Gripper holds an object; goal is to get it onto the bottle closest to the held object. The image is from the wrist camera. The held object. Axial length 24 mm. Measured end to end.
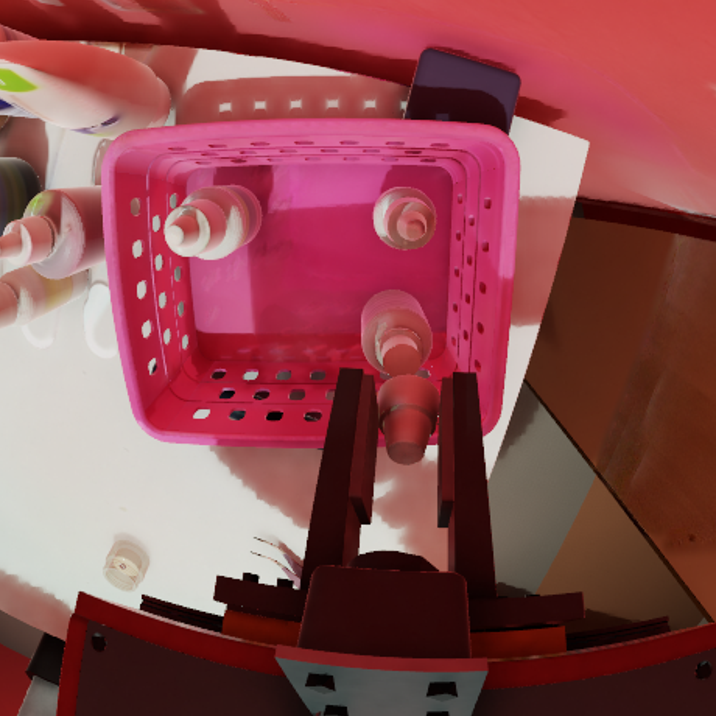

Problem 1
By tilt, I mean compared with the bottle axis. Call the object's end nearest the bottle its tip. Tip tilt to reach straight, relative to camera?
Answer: 11° away from the camera.

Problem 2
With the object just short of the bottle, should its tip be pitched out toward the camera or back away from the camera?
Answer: Back away from the camera

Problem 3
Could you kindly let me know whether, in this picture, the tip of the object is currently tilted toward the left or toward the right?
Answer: The tip is tilted toward the right.

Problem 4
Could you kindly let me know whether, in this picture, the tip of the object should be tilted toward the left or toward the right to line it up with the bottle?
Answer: The tip should be tilted toward the left.

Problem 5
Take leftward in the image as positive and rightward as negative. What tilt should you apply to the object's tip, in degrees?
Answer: 10°
